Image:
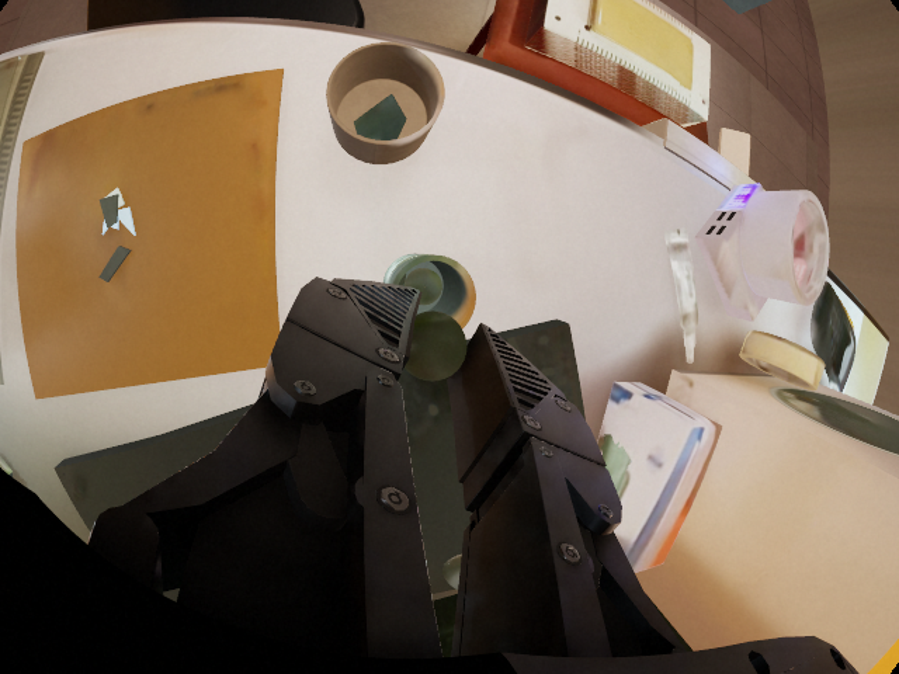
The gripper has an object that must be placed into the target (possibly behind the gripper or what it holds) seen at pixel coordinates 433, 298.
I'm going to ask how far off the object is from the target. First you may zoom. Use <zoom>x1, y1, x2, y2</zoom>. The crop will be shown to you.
<zoom>290, 250, 530, 490</zoom>
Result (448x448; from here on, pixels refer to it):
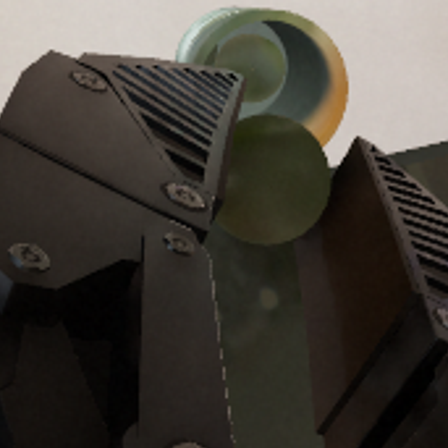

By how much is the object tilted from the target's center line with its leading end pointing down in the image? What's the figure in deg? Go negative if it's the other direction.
+6.3

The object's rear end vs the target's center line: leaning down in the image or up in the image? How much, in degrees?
6.3° up

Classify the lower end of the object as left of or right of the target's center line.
Left

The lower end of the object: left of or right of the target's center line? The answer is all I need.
Left

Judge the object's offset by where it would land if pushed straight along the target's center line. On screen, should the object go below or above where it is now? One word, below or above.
above

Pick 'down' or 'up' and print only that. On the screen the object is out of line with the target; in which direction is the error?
down

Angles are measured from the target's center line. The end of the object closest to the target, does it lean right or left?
It leans right.

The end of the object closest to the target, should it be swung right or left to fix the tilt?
It should be swung left.
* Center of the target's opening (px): (269, 91)
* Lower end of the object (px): (266, 176)
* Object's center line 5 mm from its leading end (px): (265, 180)
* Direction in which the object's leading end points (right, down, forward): [-0.01, -0.12, 0.99]
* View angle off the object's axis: 8.3°

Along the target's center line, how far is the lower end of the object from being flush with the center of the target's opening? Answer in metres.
Can't tell exactly from nearly end-on: probably 0.0090 to 0.0260 m. A side view would settle it.
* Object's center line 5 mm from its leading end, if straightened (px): (271, 182)
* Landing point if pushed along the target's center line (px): (252, 156)
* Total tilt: 13.4°
